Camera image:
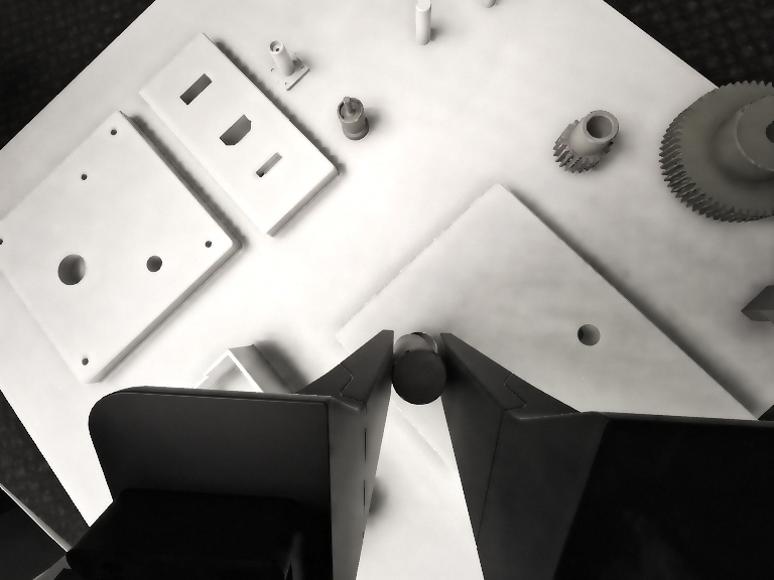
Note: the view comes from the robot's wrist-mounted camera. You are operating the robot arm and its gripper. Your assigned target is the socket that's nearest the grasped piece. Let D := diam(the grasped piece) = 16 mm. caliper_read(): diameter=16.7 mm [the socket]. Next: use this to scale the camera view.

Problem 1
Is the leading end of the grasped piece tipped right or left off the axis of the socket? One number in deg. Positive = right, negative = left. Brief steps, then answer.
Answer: Leading end at [410, 351]
30 mm back along its center line: [415, 364]
If it were straight, that would be at [408, 360]
The difference has a component of 6.7 px right
At about 2.9 px/mm, that's 6.7 / 2.9 = 2.3 mm
Its rear end leans asin(2.3 / 30) = 4° that way, so its leading end points left
So: -4
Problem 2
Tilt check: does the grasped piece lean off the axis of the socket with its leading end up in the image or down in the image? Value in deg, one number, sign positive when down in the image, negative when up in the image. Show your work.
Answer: Leading end at [410, 351]
30 mm back along its center line: [415, 364]
If it were straight, that would be at [408, 360]
The difference has a component of 3.5 px down in the image
At about 2.94 px/mm, that's 3.5 / 2.94 = 1.2 mm
Its rear end leans asin(1.2 / 30) = 2° that way, so its leading end points up in the image
So: -2
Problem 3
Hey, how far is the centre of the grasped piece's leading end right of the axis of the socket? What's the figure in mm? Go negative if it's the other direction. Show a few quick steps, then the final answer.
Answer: Leading end at [410, 351], socket at [418, 350]
Gap along the axis ≈ 2.9 mm
Pushed straight in, it lands at [411, 351]
Its miss has a component of 7.5 px left
Scale that way ≈ 2.22 px/mm
Offset = 7.5 / 2.22 = 3.4 mm
So: -3.4
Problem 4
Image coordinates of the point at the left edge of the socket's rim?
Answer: [399, 350]
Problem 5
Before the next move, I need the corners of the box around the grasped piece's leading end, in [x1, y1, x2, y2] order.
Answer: [392, 333, 429, 370]
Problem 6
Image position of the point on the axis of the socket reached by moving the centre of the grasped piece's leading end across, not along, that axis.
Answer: [418, 351]
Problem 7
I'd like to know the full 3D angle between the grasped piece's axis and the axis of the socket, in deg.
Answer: 5
